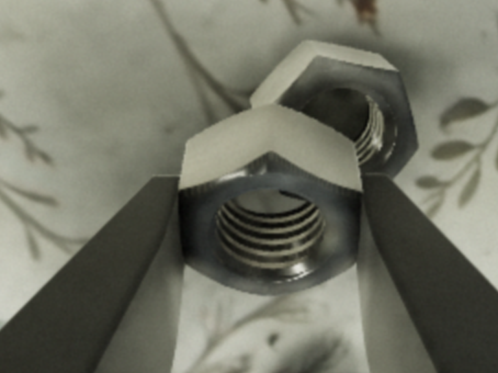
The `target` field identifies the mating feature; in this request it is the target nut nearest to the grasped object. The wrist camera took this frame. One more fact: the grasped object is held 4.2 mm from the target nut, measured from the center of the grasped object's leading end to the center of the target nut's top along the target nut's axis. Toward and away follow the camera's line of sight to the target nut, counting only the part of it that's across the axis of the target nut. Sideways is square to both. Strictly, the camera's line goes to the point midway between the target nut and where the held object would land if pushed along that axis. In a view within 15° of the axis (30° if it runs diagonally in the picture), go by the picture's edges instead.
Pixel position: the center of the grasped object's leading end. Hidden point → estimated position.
(270, 171)

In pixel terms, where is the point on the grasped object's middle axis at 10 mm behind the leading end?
(269, 225)

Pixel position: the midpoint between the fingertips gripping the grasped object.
(262, 205)

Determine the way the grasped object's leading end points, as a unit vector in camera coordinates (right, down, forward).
[0.01, -0.49, 0.87]

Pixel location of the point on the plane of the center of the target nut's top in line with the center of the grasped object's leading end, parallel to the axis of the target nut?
(266, 159)

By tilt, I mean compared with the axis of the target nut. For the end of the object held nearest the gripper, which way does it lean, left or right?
left

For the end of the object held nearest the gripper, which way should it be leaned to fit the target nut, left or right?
right

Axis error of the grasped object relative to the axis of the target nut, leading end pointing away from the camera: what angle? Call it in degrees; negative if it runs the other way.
-12

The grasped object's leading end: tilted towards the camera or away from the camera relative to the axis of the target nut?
Towards
